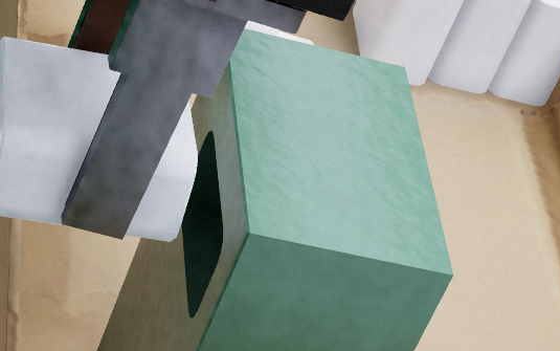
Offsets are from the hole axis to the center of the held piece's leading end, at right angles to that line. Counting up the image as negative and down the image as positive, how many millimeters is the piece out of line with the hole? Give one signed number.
-16.6 mm

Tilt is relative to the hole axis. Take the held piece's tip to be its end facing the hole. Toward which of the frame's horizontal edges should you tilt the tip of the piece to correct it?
Toward the bottom edge

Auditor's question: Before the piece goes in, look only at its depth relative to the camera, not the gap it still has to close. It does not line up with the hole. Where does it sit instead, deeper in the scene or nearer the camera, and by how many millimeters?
Deeper in the scene, 4.5 mm

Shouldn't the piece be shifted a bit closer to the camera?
Yes
